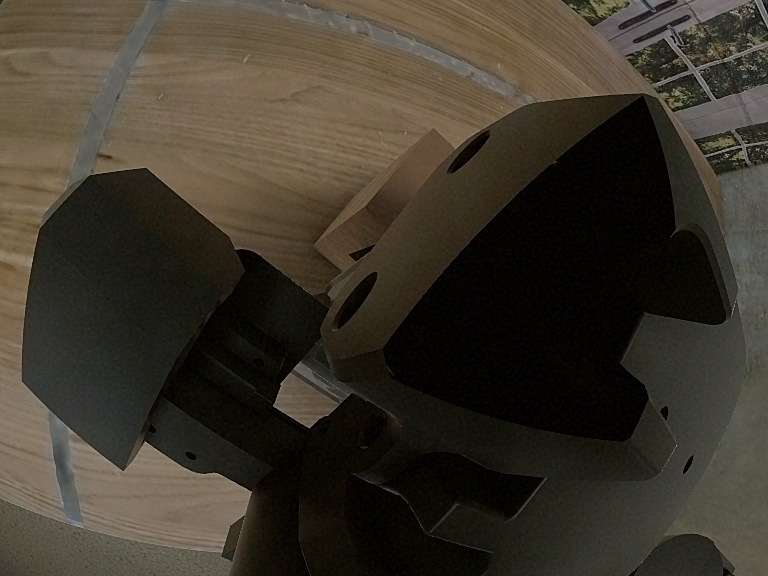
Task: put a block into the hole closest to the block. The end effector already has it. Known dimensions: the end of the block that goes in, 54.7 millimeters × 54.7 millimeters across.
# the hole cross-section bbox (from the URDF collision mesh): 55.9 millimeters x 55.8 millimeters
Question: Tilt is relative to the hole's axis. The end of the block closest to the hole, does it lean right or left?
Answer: It leans left.

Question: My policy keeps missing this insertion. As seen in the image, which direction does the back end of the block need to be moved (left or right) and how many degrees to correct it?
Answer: Left, 5 degrees

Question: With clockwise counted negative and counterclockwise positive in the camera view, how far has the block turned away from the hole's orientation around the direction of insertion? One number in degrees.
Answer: +2°

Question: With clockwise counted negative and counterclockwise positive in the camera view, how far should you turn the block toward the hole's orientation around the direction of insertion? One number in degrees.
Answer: -2°

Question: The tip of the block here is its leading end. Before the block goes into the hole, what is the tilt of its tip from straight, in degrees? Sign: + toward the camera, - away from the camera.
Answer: -13°

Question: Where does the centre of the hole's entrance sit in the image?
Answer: [403, 284]

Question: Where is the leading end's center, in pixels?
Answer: [391, 299]

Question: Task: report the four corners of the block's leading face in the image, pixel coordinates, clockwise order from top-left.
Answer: [331, 279], [372, 248], [463, 323], [405, 335]

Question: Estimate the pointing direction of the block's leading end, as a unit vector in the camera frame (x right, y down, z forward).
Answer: [0.47, -0.77, 0.44]

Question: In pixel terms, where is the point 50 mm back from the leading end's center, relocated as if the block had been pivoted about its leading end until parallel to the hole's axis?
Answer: [332, 380]

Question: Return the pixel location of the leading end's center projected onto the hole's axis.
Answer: [391, 300]

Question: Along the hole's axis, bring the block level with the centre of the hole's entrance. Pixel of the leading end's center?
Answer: [402, 284]

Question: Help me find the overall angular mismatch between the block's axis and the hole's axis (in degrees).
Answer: 14 deg
